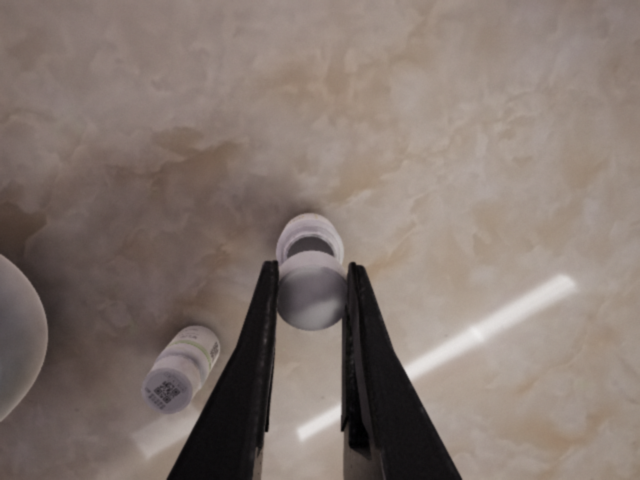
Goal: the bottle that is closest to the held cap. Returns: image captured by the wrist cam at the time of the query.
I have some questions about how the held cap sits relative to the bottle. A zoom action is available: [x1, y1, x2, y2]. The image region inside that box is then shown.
[240, 230, 390, 380]
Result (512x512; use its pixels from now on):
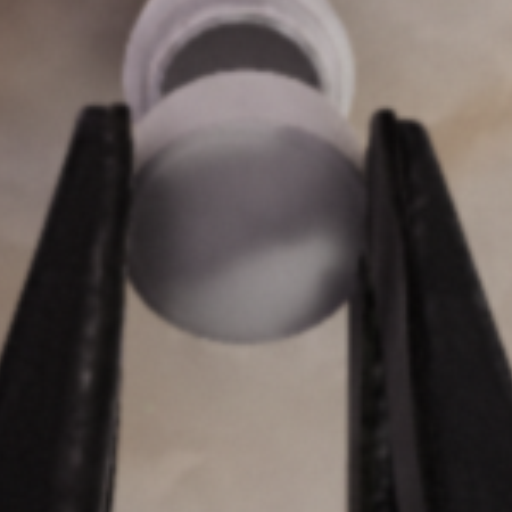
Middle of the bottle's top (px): (241, 104)
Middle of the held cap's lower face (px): (244, 181)
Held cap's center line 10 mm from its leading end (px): (247, 225)
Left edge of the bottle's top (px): (147, 104)
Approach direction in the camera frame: [-0.04, -0.16, 0.99]

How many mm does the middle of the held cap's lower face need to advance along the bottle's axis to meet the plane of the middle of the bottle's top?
Unclear when looking along the axis: probably 9 to 26 mm. A side view would settle it.
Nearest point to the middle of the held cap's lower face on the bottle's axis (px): (242, 137)
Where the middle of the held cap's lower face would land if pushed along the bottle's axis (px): (242, 143)
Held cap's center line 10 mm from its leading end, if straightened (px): (245, 206)

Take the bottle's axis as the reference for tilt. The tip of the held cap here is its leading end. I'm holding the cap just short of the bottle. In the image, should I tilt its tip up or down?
Down

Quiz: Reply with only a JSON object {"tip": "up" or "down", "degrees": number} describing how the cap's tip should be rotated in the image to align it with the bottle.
{"tip": "down", "degrees": 12.9}

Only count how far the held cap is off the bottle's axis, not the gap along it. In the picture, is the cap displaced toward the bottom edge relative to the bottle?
Yes

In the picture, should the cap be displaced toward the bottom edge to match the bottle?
No
